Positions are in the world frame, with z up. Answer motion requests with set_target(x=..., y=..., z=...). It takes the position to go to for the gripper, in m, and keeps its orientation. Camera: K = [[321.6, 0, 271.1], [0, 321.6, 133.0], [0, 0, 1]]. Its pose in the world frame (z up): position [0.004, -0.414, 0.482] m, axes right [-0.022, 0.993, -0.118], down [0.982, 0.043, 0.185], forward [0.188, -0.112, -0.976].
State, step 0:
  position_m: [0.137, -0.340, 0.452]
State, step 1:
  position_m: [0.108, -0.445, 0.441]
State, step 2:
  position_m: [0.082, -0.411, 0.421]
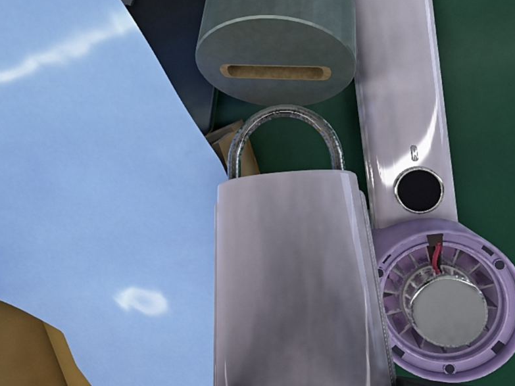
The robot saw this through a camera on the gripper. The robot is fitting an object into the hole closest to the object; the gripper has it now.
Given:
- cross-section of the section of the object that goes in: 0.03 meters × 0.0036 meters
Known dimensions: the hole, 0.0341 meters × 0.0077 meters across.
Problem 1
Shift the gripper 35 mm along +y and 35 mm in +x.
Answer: set_target(x=0.117, y=-0.376, z=0.421)
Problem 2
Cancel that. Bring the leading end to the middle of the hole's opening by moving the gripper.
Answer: set_target(x=0.073, y=-0.415, z=0.399)
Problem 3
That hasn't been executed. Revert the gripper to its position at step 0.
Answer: set_target(x=0.137, y=-0.340, z=0.452)
